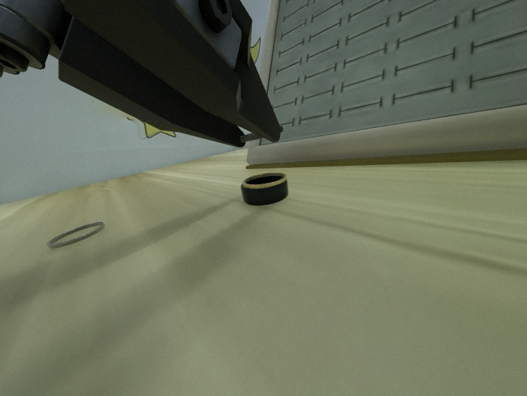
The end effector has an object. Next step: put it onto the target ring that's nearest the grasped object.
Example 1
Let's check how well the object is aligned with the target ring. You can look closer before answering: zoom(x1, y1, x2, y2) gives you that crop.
zoom(220, 90, 320, 190)
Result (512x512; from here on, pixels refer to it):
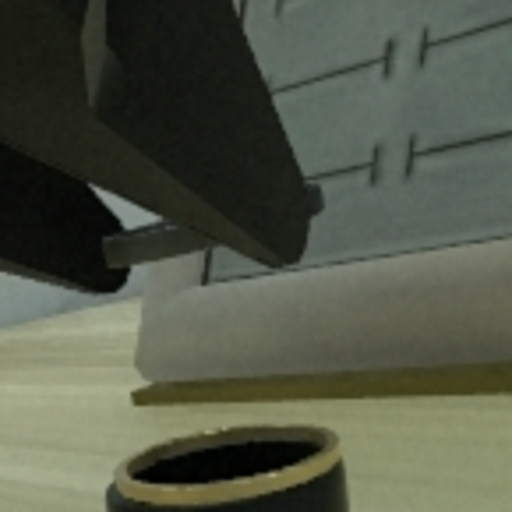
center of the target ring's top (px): (225, 450)
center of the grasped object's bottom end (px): (215, 238)
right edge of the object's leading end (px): (324, 209)
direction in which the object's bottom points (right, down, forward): [0.24, 0.88, 0.41]
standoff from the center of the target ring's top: 18.5 mm
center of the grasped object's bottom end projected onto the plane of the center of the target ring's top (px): (245, 429)
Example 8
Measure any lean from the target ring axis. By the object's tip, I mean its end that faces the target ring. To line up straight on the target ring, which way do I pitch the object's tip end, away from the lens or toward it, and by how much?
Toward the lens, 4°
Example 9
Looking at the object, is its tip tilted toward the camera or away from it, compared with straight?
away
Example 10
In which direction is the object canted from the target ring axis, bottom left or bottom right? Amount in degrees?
4° right
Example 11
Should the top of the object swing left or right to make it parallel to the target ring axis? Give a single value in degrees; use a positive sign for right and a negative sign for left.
4
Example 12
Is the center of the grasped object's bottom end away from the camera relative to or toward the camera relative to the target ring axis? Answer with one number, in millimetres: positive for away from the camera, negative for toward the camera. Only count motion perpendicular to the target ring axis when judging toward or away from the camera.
7.4
